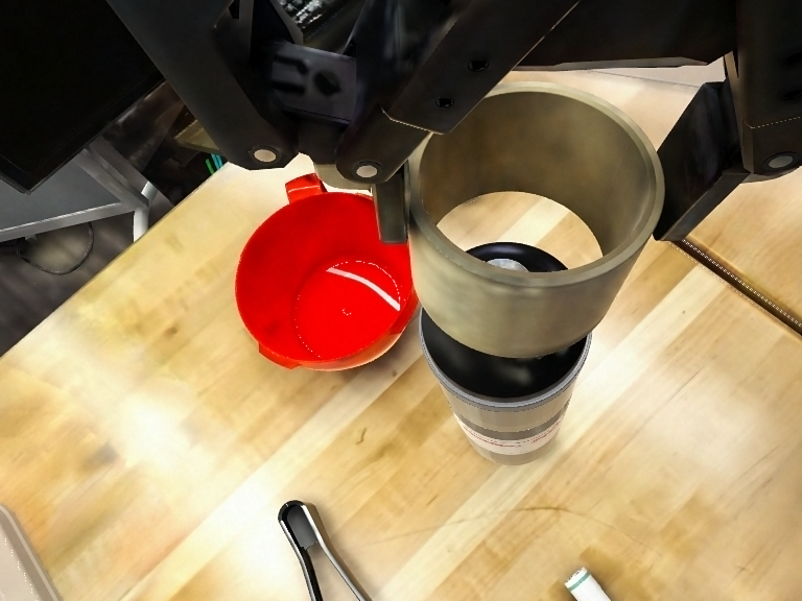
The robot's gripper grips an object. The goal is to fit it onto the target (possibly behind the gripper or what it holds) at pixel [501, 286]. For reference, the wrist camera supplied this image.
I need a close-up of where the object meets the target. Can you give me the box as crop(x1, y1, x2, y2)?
crop(300, 140, 660, 500)
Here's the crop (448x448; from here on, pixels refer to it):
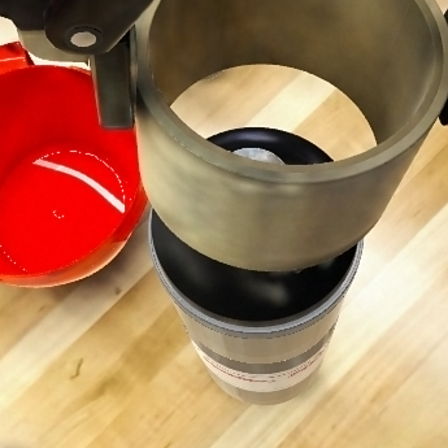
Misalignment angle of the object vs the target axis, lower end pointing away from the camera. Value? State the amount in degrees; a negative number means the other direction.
-6
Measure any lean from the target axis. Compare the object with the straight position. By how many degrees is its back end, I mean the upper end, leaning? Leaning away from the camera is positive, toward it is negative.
+6°
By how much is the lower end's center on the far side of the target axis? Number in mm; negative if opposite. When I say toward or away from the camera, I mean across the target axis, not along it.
-3.4
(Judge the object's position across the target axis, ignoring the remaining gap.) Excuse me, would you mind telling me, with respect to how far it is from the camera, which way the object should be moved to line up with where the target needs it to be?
Farther from the camera
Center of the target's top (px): (250, 182)
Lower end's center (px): (264, 154)
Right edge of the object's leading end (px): (394, 155)
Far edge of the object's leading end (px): (259, 52)
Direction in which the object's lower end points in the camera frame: [0.07, 0.44, 0.89]
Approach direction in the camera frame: [0.17, 0.35, 0.92]
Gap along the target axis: 27.2 mm
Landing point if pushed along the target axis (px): (265, 193)
